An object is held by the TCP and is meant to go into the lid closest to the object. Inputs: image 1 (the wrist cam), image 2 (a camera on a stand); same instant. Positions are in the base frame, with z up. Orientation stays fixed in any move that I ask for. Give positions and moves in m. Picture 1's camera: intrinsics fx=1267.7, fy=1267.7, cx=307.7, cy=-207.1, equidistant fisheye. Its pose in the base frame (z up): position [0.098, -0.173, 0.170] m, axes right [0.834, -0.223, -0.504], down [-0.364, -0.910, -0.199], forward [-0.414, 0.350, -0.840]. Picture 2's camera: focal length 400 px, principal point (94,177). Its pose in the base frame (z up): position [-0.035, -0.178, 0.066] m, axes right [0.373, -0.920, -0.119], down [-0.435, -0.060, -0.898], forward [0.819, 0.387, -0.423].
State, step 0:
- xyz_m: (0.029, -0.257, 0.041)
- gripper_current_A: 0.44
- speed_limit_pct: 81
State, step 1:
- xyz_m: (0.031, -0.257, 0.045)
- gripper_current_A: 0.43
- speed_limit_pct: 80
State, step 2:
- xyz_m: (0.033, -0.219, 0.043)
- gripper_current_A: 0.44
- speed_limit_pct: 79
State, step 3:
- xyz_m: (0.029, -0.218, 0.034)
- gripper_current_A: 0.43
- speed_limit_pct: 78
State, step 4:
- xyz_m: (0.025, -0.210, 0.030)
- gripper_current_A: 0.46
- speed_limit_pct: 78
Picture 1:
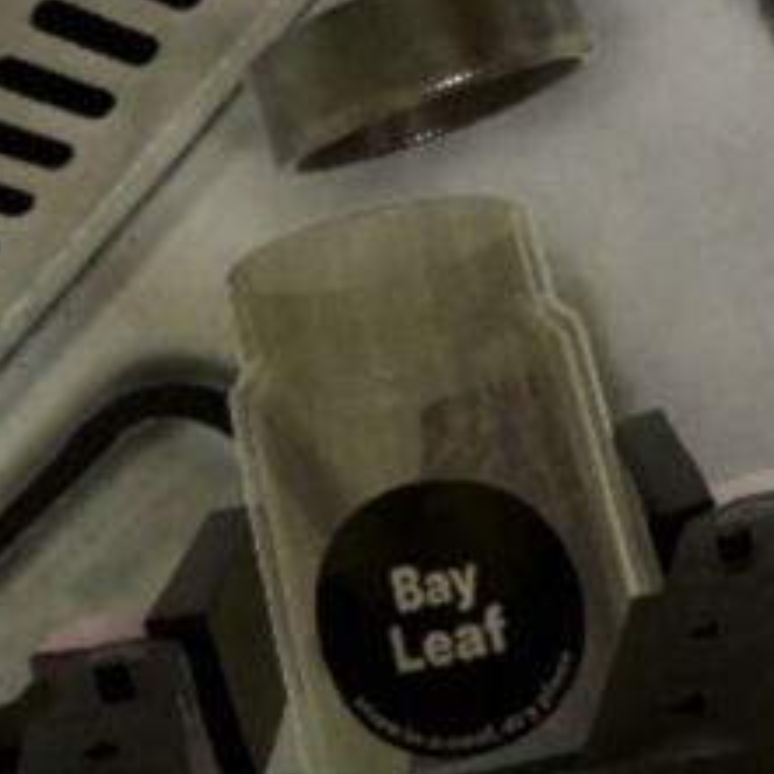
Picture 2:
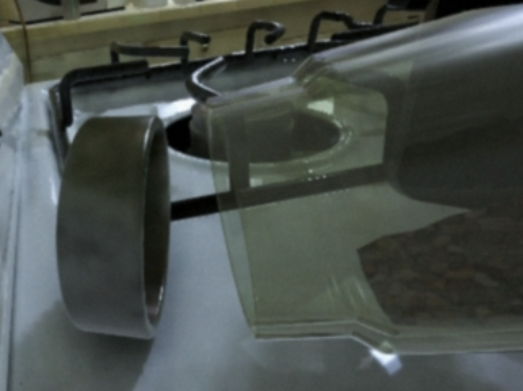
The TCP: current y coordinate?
-0.210 m
